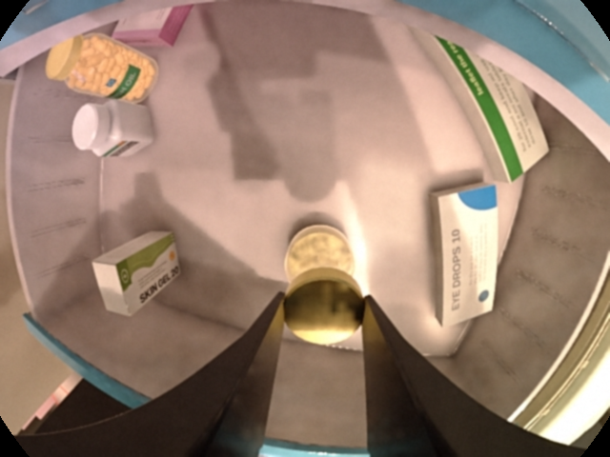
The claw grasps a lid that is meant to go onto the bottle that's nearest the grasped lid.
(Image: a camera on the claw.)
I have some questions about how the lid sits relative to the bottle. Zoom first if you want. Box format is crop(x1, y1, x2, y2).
crop(270, 190, 410, 330)
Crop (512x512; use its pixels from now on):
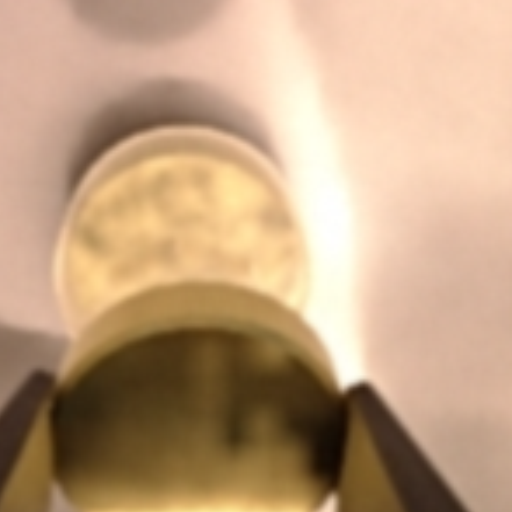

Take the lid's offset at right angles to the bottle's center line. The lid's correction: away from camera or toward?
Away from the camera.

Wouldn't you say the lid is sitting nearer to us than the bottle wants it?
Yes

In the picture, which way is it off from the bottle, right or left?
right
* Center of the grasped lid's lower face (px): [198, 408]
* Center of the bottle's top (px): [183, 341]
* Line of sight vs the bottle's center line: 28 degrees
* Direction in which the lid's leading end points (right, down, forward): [0.07, -0.28, 0.96]
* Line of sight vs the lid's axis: 33 degrees
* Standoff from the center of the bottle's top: 28.2 mm
